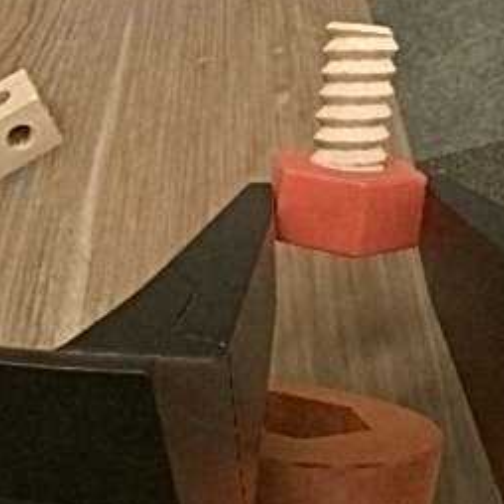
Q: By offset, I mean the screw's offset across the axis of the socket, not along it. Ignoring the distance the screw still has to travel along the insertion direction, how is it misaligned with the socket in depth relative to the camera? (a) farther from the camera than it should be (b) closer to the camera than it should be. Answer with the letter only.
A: b
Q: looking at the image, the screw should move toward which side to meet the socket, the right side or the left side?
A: the left side
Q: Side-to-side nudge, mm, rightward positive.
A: -5 mm
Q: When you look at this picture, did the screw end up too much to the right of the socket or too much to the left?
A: right
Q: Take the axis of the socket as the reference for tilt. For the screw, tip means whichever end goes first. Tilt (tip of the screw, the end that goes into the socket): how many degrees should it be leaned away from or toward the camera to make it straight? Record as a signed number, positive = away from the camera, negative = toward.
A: -18°
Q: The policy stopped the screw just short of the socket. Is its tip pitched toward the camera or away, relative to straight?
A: Its tip is pitched away from the camera.
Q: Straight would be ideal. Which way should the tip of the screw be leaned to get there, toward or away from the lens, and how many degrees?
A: Toward the lens, 18°
